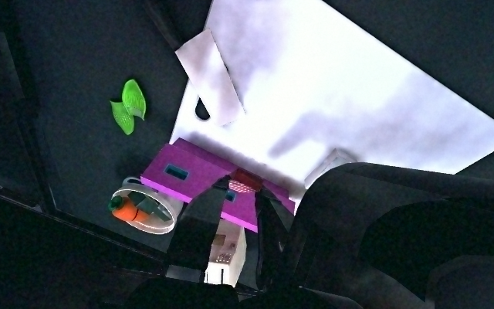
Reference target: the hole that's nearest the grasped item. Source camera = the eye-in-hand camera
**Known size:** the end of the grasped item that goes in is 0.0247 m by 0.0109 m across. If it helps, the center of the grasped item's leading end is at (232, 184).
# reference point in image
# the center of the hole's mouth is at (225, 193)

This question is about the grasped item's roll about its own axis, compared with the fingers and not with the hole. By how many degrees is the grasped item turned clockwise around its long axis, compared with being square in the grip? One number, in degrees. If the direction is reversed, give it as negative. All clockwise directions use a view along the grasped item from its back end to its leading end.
9

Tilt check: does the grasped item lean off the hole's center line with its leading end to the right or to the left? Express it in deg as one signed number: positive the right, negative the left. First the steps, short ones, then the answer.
Leading end at (232, 184)
50 mm back along its center line: (242, 181)
If it were straight, that would be at (247, 164)
The difference has a component of 3.8 px to the left
At about 0.97 px/mm, that's 3.8 / 0.97 = 3.9 mm
Its back end leans asin(3.9 / 50) = 4° that way, so its leading end points to the right
Answer: 4

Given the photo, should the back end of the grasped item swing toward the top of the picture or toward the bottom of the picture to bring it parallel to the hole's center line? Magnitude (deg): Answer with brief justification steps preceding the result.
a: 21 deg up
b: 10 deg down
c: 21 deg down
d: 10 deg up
Leading end at (232, 184)
50 mm back along its center line: (242, 181)
If it were straight, that would be at (247, 164)
The difference has a component of 16.2 px toward the bottom of the picture
At about 0.9 px/mm, that's 16.2 / 0.9 = 18.0 mm
Its back end leans asin(18.0 / 50) = 21° that way, so its leading end points toward the top of the picture
Answer: a

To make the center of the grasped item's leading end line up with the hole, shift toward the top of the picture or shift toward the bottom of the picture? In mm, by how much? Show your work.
Leading end at (232, 184), hole at (225, 193)
Gap along the axis ≈ 16.7 mm
Pushed straight in, it lands at (228, 189)
Its miss has a component of 5.0 px toward the top of the picture
Scale that way ≈ 0.74 px/mm
Offset = 5.0 / 0.74 = 6.8 mm
Answer: down, 6.8 mm
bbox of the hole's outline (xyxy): [213, 185, 235, 202]
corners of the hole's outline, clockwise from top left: (217, 185), (235, 193), (232, 202), (213, 193)
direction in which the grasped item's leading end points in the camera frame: [-0.26, 0.20, 0.95]
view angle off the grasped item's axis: 11 deg
